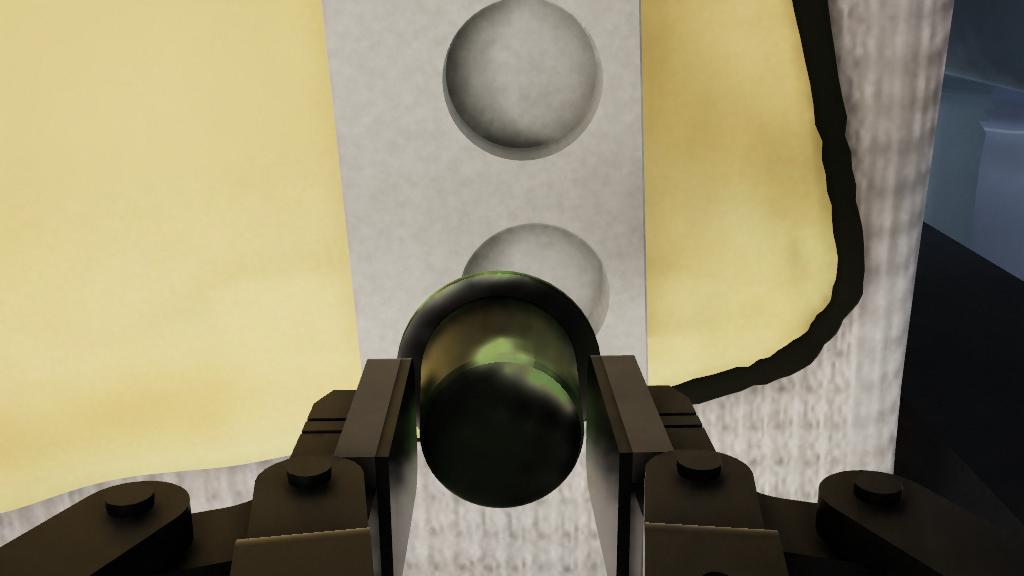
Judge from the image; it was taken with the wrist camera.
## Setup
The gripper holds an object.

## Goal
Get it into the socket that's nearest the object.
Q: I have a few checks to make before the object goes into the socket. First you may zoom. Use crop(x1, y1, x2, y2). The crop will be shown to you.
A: crop(240, 16, 800, 576)
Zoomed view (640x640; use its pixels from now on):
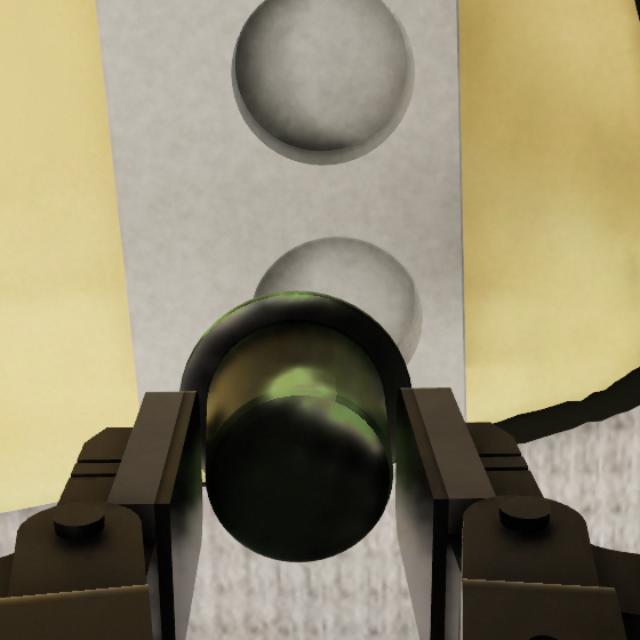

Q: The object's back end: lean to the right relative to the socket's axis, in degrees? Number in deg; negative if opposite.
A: 0.9
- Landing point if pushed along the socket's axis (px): (294, 267)
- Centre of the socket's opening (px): (336, 320)
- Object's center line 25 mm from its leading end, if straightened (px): (296, 475)
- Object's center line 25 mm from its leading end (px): (299, 470)
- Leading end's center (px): (295, 402)
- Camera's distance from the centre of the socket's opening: 25.1 cm
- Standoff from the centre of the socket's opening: 76 mm
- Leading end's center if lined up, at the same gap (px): (354, 474)

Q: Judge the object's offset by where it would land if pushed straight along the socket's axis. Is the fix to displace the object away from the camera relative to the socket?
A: Yes

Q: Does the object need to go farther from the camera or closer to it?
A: Farther from the camera, by 12 mm.

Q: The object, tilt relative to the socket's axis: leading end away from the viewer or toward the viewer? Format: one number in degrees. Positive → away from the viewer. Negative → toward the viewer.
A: 1.3

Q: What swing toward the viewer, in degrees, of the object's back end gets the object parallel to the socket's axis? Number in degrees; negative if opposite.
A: -1.3
